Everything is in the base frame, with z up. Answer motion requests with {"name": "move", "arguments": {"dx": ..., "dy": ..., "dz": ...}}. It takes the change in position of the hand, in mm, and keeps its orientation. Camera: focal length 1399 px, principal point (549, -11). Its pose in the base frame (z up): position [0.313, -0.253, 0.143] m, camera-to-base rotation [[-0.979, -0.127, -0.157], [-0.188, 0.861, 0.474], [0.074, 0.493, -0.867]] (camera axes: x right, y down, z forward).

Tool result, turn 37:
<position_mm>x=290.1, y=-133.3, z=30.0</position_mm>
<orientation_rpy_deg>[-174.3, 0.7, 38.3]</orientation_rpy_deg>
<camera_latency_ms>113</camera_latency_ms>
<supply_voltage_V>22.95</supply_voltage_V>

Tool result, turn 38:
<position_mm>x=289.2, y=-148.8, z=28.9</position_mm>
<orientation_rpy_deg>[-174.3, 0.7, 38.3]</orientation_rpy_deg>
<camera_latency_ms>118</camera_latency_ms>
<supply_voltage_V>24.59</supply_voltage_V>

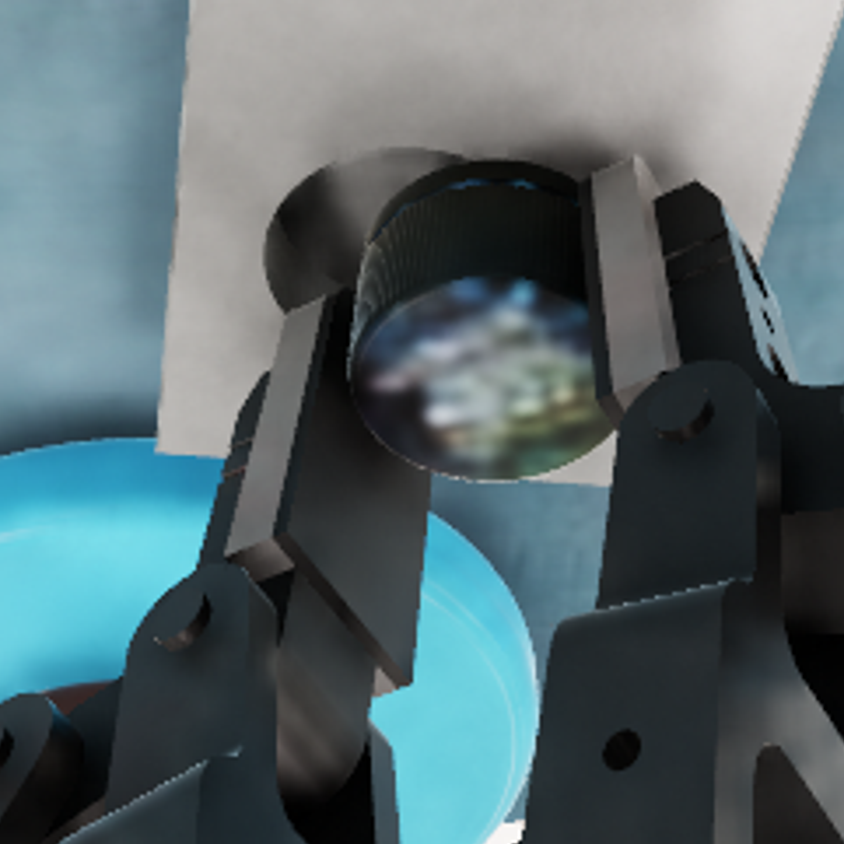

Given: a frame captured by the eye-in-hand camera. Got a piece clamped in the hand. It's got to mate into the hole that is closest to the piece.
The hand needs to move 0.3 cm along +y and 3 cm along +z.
{"name": "move", "arguments": {"dx": 0.0, "dy": 3.0, "dz": 30.0}}
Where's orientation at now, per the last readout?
[-174.3, 0.7, 38.3]
